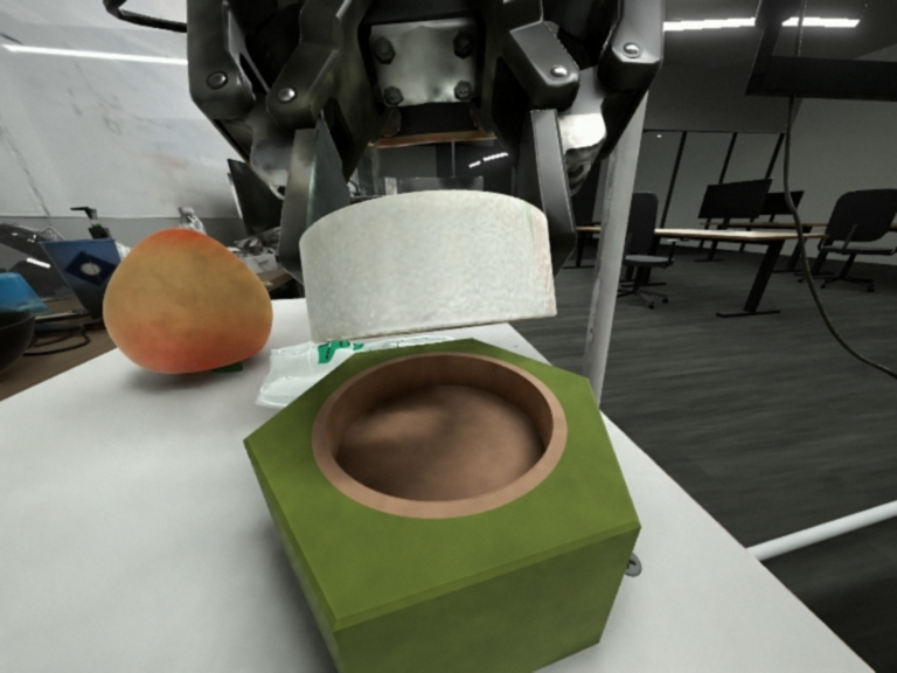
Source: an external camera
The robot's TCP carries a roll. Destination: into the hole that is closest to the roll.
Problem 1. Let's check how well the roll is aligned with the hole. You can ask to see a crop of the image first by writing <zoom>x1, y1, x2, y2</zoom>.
<zoom>160, 70, 670, 580</zoom>
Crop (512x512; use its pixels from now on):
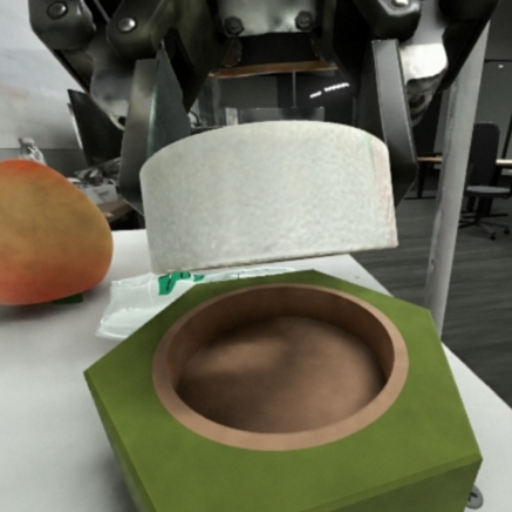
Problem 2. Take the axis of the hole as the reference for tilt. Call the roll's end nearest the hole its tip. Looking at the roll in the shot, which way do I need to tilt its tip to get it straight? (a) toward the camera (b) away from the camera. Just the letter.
b
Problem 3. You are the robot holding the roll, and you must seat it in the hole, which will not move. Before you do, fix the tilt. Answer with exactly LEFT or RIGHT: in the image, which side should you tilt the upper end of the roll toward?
RIGHT
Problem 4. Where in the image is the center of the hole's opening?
(281, 334)
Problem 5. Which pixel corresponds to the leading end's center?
(277, 261)
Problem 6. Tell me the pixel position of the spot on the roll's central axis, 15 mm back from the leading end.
(270, 198)
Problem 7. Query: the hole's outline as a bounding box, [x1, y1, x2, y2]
[166, 286, 394, 433]
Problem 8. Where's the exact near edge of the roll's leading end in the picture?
(270, 259)
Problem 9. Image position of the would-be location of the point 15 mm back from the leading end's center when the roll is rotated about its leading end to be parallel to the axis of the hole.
(274, 197)
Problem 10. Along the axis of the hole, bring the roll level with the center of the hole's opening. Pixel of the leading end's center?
(279, 334)
